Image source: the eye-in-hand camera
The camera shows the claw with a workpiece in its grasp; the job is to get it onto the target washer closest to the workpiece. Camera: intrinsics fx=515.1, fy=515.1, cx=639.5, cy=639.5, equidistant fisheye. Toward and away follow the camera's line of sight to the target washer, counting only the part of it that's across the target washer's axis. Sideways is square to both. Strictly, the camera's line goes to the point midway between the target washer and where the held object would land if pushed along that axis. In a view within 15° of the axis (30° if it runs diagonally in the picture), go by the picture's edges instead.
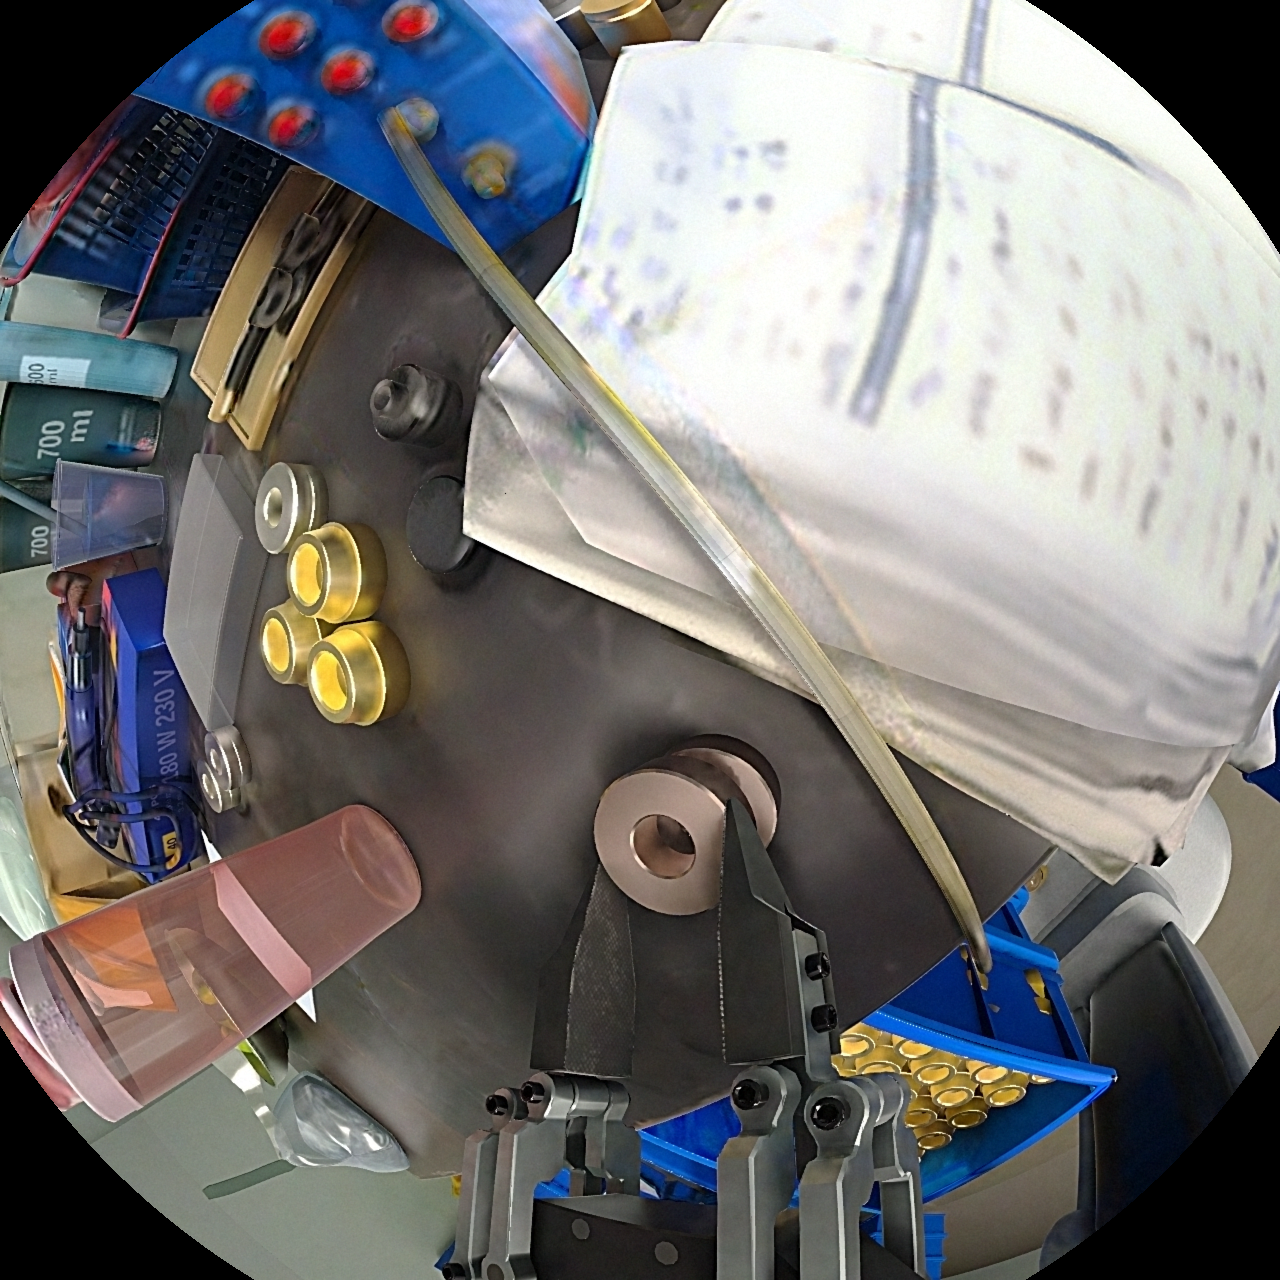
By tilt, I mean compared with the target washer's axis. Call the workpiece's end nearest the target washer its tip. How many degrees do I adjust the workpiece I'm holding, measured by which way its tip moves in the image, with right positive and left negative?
-8°
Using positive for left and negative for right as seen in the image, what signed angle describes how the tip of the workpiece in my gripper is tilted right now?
-8°
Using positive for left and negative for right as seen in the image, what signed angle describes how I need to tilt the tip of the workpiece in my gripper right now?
8°
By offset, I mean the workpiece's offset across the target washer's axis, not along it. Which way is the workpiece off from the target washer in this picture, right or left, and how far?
Left, 3.2 mm
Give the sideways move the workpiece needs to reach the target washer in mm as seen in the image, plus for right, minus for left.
+3.2 mm
